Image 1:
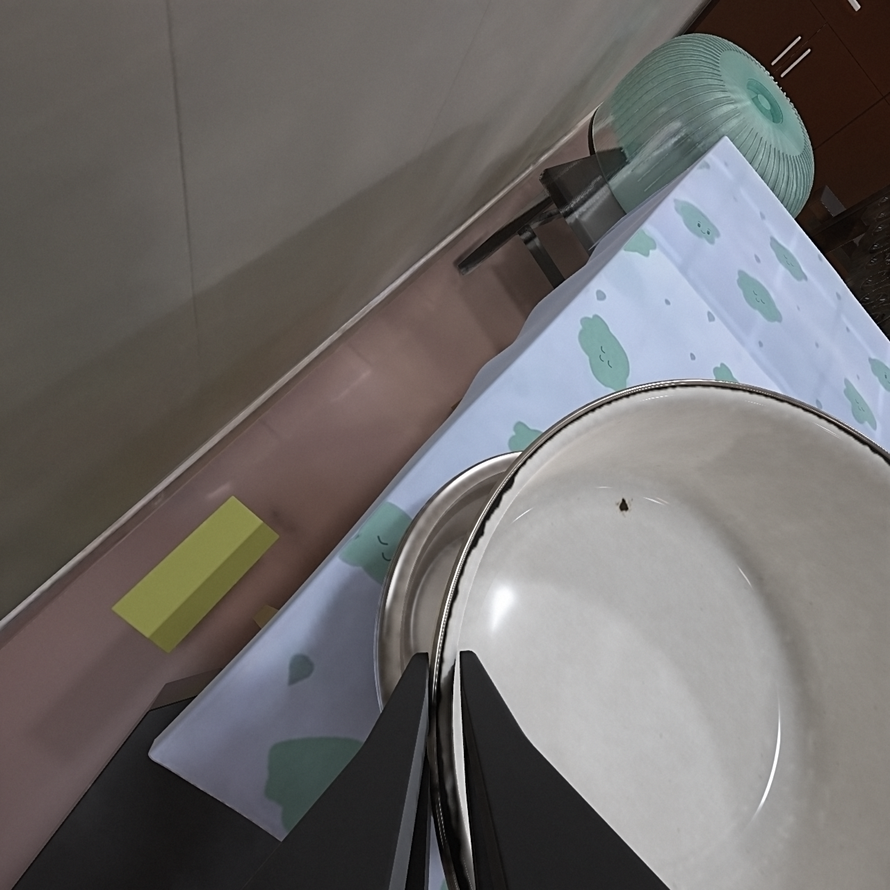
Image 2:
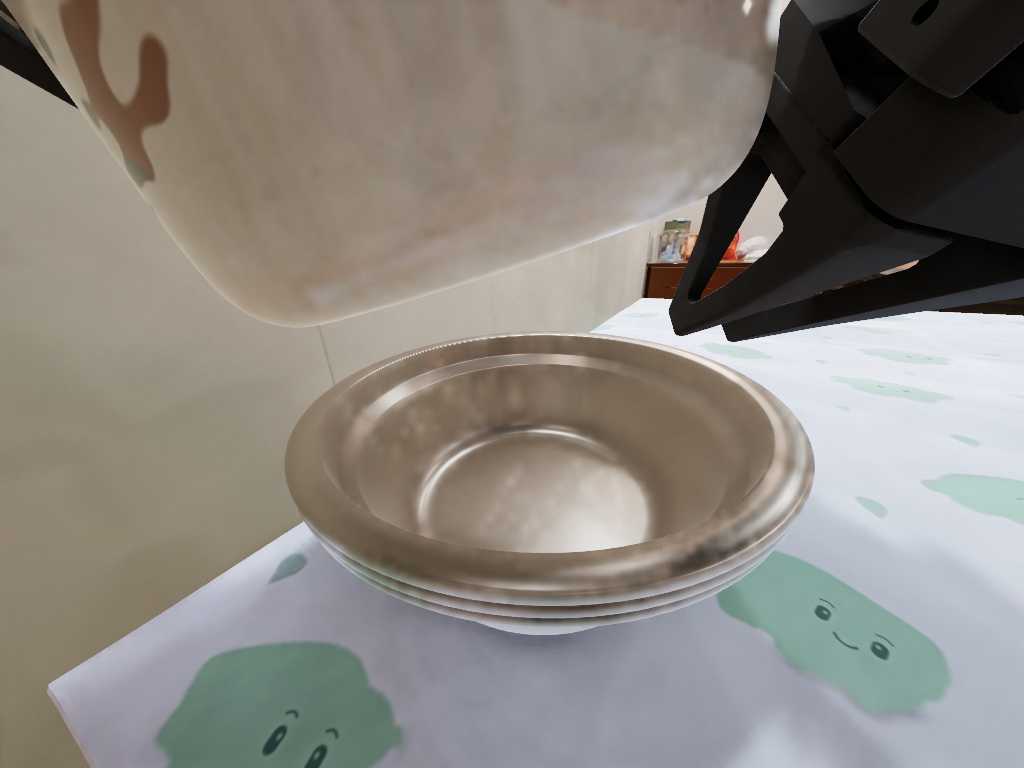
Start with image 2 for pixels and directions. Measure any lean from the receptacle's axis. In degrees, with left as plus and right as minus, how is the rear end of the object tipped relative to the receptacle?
+14°

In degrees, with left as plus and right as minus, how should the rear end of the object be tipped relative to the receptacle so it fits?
-14°

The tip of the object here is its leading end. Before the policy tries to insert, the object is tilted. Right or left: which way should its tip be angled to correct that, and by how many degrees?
Left, 14 degrees

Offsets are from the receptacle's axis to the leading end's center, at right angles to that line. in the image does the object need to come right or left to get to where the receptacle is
right

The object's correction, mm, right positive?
13 mm

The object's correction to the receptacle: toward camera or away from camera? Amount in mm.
Away from camera, 9 mm.

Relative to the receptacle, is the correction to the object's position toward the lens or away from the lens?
Away from the lens

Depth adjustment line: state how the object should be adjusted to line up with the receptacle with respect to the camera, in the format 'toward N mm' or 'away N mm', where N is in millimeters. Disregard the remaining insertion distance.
away 9 mm
